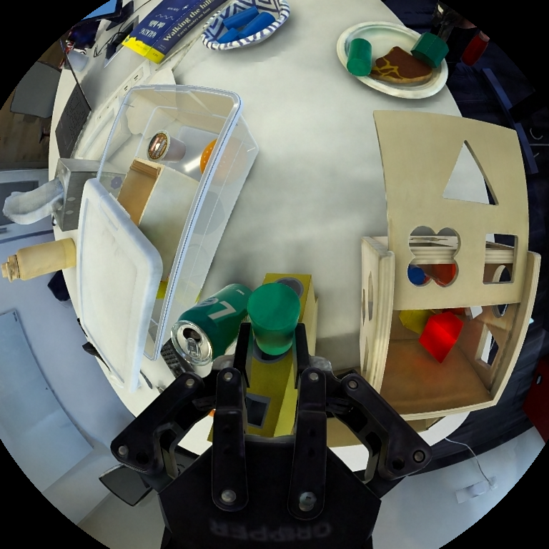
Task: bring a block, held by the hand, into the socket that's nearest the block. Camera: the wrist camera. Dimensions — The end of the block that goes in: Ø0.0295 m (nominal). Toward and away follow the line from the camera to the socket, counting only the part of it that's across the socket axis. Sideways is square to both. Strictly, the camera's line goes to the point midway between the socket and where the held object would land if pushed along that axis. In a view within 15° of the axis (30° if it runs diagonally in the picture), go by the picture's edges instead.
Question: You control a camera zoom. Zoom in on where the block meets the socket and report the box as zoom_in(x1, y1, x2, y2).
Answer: zoom_in(210, 270, 340, 400)
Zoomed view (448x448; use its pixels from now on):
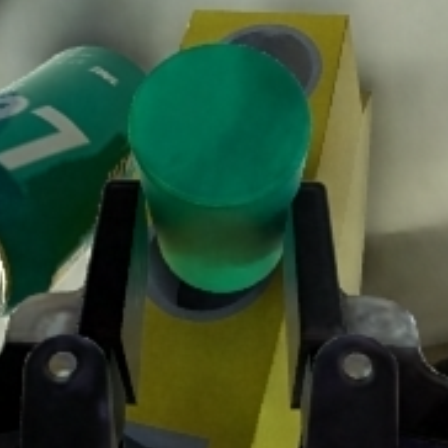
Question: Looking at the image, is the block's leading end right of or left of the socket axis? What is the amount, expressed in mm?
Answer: Right, 5.5 mm
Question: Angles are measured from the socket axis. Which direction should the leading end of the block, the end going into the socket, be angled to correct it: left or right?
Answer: right
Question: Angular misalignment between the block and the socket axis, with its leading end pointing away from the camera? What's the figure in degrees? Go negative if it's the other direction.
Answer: +14
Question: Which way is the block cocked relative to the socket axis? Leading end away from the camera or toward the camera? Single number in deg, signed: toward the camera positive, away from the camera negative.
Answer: -14
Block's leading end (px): (222, 231)
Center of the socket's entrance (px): (207, 253)
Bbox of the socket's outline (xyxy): [147, 199, 269, 311]
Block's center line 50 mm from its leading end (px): (218, 143)
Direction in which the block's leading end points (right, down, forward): [0.01, 0.56, 0.83]
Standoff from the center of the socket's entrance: 9.6 mm
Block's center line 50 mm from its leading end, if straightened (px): (160, 103)
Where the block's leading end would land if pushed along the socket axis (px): (231, 249)
